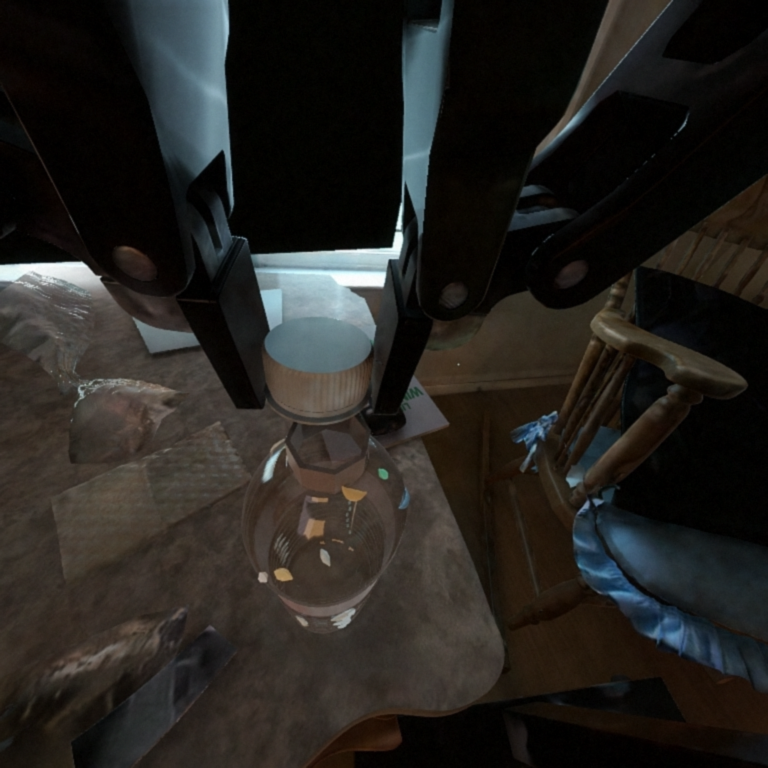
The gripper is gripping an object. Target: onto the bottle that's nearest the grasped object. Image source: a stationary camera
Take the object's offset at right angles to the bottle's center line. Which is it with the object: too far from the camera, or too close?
Too far from the camera, 11.9 mm.

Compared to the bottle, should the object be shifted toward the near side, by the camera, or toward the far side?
Toward the near side, 11.9 mm.

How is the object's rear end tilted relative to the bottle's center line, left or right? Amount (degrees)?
Right, 1 degree

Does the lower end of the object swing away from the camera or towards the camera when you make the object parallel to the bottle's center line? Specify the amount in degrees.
Away, 4 degrees
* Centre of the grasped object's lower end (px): (320, 386)
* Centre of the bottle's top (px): (329, 435)
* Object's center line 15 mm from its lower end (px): (320, 343)
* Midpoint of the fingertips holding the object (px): (321, 384)
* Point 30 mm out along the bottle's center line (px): (329, 353)
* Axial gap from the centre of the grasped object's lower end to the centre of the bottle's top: 8.2 mm
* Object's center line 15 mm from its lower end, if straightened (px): (319, 345)
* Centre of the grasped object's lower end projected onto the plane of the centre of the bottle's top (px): (320, 404)
